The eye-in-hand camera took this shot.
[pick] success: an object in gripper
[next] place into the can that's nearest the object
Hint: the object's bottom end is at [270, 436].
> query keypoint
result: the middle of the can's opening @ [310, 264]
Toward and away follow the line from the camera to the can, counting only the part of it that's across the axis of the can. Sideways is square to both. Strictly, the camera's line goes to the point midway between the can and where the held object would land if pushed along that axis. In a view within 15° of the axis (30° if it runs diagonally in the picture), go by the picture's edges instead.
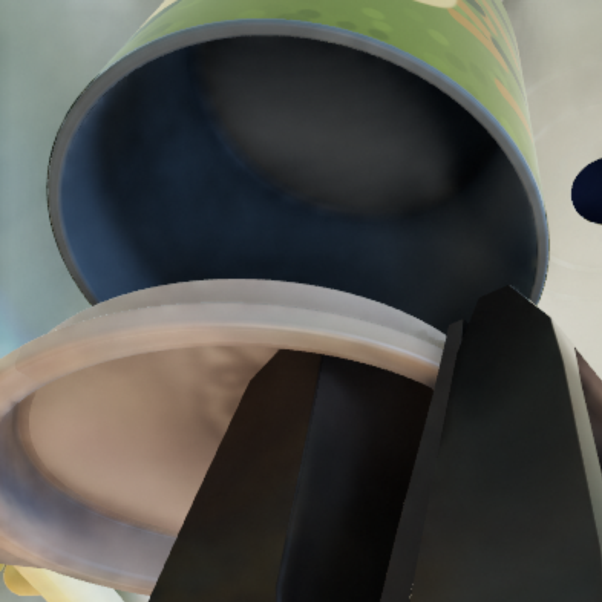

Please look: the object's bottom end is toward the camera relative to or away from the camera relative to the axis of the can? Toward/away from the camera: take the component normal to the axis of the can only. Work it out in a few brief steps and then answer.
Leading end at [270, 436], can at [310, 264]
Gap along the axis ≈ 16.2 mm
Pushed straight in, it lands at [292, 347]
Its miss has a component of 84.4 px away from the camera
Scale that way ≈ 5.26 px/mm
Offset = 84.4 / 5.26 = 16.0 mm
Answer: Away
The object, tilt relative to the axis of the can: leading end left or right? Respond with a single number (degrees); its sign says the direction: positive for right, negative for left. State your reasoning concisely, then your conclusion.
Leading end at [270, 436]
10 mm back along its center line: [261, 508]
If it were straight, that would be at [254, 505]
The difference has a component of 7.9 px right
At about 8.76 px/mm, that's 7.9 / 8.76 = 0.9 mm
Its tail end leans asin(0.9 / 10) = 5° that way, so its leading end points left
Answer: -5
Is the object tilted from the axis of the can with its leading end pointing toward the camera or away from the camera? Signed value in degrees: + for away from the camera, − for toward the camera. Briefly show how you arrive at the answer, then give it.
If it were straight, the object would be seen about 54° from end-on
It's seen about 57° from end-on
Its tail end leans 57 - 54 = 3° away from the camera, so its leading end points toward the camera
Answer: -3
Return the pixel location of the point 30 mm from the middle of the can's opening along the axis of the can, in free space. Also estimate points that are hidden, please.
[263, 452]
